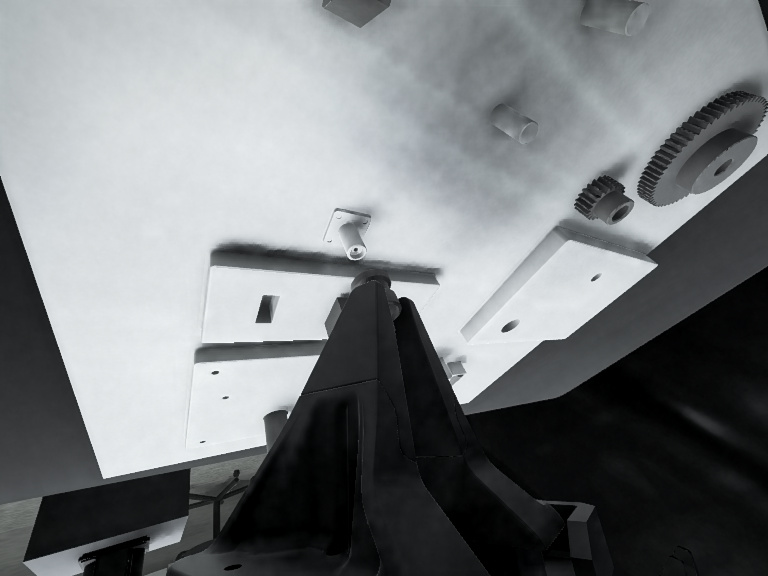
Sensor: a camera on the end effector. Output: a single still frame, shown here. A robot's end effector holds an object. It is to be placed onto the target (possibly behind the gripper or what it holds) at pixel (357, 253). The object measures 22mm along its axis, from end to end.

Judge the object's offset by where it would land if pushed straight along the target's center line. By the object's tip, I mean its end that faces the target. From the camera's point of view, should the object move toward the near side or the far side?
Toward the far side.
